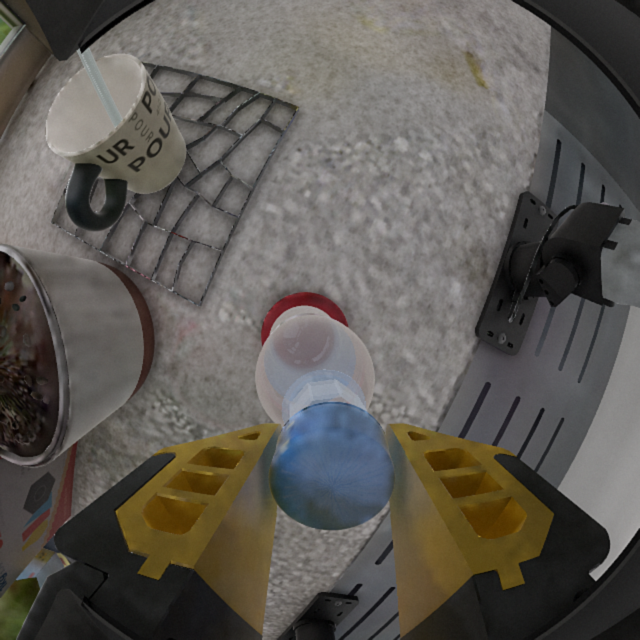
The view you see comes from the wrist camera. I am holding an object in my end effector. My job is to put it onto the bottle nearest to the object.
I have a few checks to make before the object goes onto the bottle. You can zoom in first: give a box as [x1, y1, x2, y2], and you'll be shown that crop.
[250, 350, 450, 550]
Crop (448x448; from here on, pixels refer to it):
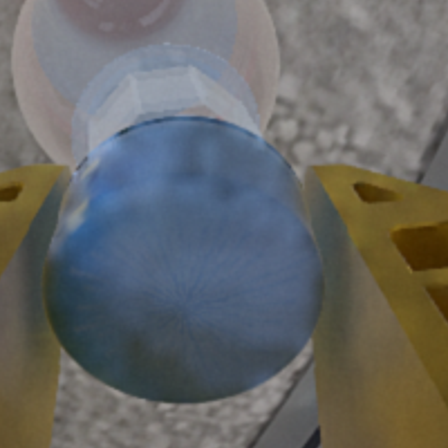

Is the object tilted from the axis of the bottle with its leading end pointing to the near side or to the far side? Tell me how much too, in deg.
3 deg to the far side

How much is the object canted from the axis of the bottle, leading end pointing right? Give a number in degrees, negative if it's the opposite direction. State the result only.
7

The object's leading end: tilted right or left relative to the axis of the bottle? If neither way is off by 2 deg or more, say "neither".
right

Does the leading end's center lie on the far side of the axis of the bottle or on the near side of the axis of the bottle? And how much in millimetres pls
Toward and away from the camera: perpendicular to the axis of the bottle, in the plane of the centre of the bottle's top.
1.6 mm to the far side

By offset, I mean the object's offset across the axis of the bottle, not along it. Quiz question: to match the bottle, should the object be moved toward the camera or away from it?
Toward it

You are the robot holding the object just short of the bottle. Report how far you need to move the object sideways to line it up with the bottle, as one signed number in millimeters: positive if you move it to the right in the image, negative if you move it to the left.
+1.1 mm

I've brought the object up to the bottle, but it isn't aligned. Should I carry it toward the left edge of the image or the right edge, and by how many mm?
The right edge, 1.1 mm

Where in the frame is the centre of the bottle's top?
(179,181)

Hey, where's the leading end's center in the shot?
(184,227)

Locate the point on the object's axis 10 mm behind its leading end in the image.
(183,265)

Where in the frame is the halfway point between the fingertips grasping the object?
(184,194)

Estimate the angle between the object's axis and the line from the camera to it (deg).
28

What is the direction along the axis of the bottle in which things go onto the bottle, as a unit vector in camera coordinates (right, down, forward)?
[-0.09, -0.08, 0.99]

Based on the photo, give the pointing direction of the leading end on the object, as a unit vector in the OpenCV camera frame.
[0.04, -0.07, 1.00]

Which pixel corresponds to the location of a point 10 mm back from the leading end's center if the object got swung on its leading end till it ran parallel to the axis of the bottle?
(195,266)

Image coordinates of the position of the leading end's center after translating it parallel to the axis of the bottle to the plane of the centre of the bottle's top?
(175,193)
